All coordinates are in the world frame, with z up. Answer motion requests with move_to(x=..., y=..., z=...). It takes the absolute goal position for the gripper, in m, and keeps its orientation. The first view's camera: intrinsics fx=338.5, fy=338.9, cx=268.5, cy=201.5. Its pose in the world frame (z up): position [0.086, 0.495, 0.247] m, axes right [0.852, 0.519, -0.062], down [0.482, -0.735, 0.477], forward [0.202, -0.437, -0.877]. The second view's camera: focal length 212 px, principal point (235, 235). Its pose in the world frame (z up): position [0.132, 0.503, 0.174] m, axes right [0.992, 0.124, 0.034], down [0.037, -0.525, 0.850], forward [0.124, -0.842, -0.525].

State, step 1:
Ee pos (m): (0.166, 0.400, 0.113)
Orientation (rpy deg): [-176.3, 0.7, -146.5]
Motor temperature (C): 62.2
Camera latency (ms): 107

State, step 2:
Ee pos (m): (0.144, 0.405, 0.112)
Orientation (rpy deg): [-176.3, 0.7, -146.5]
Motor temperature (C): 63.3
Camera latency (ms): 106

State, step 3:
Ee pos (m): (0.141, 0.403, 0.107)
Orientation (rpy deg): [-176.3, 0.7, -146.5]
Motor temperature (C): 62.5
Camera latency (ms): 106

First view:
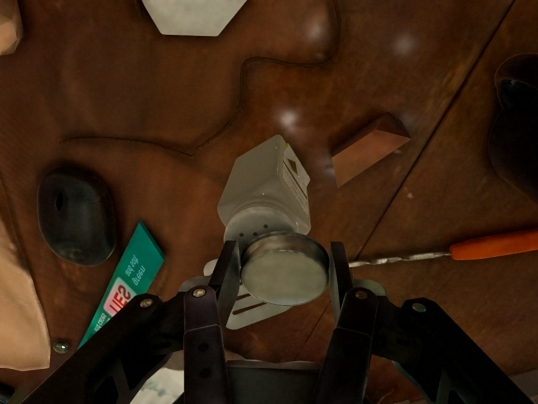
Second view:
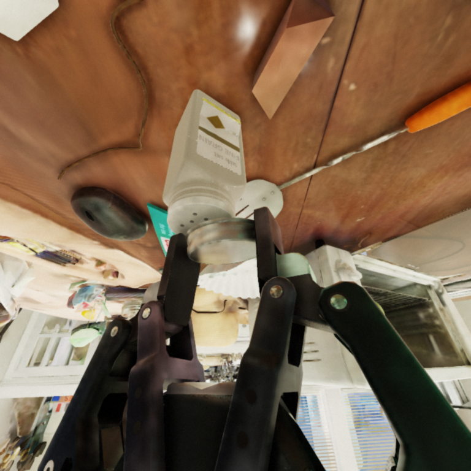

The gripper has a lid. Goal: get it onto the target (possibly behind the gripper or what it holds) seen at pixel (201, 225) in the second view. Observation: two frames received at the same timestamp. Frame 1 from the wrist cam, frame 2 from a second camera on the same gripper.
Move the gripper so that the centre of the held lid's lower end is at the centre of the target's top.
move_to(x=0.127, y=0.401, z=0.100)

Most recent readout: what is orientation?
[-176.3, 0.7, -146.5]

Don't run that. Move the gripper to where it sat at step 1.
move_to(x=0.166, y=0.400, z=0.113)

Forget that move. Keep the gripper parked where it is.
move_to(x=0.141, y=0.403, z=0.107)
